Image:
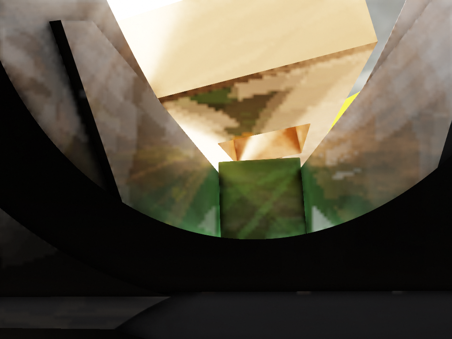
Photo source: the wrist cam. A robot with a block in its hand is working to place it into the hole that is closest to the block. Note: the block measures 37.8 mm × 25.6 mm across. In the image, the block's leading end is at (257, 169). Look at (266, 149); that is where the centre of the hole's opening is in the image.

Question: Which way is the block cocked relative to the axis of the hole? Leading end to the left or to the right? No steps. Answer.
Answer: right
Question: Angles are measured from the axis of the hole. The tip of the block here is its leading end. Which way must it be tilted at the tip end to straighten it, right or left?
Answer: left
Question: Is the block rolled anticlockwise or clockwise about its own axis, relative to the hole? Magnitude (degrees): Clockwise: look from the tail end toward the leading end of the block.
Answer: 6 degrees clockwise
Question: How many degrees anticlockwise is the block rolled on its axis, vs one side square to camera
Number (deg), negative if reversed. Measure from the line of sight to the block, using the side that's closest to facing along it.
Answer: -1
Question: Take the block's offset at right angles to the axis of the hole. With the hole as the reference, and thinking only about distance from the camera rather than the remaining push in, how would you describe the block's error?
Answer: Closer to the camera than the target
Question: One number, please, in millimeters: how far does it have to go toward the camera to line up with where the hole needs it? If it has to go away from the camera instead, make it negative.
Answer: -4.0 mm
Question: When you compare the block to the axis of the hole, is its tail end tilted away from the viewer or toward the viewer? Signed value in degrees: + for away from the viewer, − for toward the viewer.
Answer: 0
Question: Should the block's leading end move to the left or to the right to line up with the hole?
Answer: right
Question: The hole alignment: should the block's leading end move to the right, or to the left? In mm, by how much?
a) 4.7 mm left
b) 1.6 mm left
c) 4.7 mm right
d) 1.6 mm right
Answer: c
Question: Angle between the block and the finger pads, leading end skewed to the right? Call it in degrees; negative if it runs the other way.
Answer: 0
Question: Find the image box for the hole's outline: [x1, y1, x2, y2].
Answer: [217, 123, 310, 165]
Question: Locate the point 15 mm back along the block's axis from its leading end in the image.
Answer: (260, 208)
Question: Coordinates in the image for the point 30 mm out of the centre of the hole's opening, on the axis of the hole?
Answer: (281, 224)
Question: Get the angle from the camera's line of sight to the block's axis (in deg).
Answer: 81
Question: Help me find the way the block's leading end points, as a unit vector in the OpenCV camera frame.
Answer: [-0.04, -0.98, 0.17]
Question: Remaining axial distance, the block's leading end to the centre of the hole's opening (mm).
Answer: 8.1 mm
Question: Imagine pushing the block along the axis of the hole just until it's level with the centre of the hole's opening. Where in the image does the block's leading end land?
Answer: (254, 149)
